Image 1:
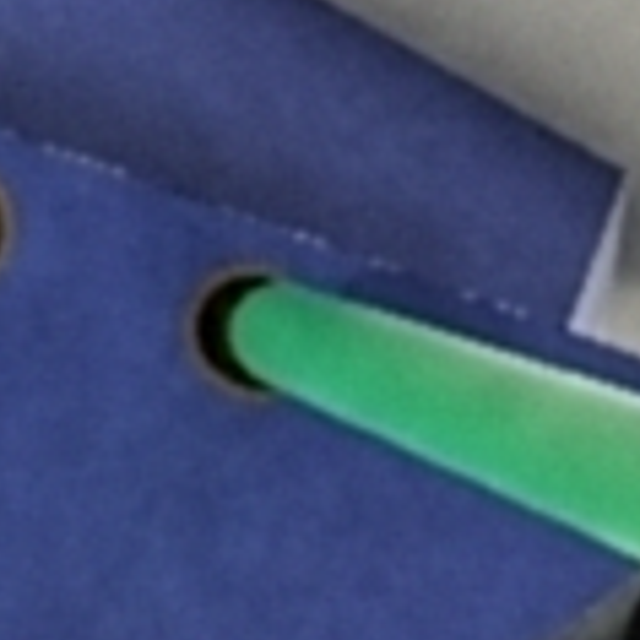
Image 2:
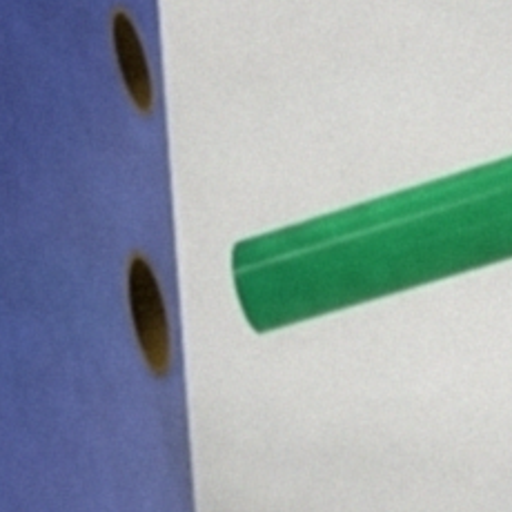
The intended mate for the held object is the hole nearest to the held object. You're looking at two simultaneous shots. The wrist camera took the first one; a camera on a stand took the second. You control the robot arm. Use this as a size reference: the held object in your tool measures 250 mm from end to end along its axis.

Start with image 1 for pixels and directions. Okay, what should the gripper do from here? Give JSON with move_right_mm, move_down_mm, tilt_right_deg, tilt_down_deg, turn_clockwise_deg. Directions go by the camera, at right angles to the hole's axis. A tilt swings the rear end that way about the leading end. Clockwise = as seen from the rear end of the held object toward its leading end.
{"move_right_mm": 0.2, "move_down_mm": 0.0, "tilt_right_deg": 2, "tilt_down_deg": -5, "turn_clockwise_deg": 0}
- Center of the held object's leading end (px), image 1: x=283, y=333
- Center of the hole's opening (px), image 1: x=255, y=332
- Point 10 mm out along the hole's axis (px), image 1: x=287, y=333
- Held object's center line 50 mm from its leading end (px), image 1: x=455, y=402
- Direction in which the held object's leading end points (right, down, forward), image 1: [-0.30, 0.04, 0.95]
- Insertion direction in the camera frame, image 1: [-0.33, 0.12, 0.94]
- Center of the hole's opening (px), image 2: x=148, y=313
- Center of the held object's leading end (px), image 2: x=250, y=287
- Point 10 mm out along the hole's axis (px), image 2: x=256, y=288
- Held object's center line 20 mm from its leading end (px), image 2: x=466, y=224
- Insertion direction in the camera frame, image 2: [-0.96, 0.21, 0.21]
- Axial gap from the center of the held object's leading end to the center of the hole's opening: 9.5 mm
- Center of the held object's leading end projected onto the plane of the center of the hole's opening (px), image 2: x=148, y=312
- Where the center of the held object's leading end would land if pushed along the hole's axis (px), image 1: x=254, y=332

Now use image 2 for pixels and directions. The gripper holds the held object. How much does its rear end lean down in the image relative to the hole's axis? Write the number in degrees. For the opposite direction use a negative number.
-2.8
